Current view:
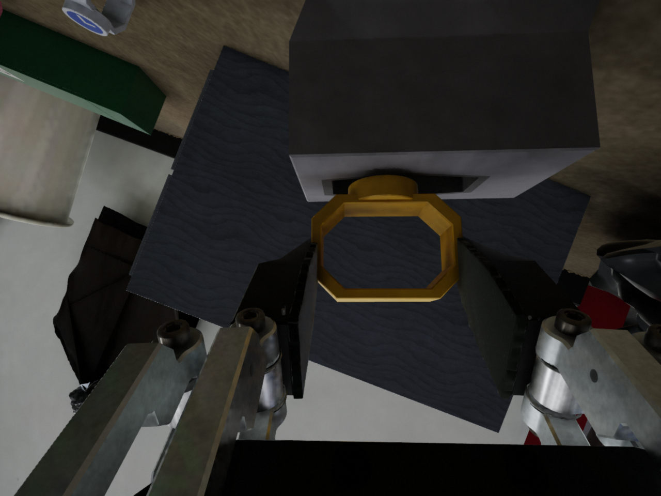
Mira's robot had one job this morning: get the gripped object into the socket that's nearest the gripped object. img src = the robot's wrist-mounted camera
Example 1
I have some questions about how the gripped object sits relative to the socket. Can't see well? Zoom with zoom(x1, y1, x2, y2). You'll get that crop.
zoom(210, 60, 530, 380)
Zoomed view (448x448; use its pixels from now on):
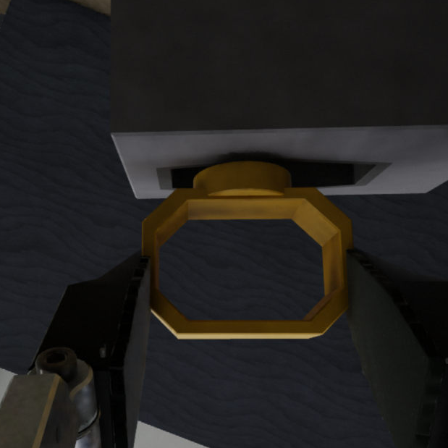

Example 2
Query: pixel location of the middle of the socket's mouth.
(267, 177)

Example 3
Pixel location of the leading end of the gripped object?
(241, 179)

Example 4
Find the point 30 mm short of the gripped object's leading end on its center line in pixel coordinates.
(244, 298)

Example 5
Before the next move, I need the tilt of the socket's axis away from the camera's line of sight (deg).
74 deg

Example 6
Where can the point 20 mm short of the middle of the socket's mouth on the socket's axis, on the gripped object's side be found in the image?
(270, 251)

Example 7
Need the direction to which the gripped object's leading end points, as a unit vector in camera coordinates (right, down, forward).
[0.00, -0.98, 0.20]

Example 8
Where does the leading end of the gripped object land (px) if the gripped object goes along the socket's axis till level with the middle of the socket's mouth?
(241, 166)

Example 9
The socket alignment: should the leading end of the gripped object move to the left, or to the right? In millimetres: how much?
right, 6.6 mm

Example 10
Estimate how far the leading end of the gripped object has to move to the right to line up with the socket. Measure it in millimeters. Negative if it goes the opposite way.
+6.6

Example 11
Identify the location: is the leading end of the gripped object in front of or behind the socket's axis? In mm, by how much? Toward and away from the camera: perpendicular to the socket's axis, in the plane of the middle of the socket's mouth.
in front, 11.0 mm
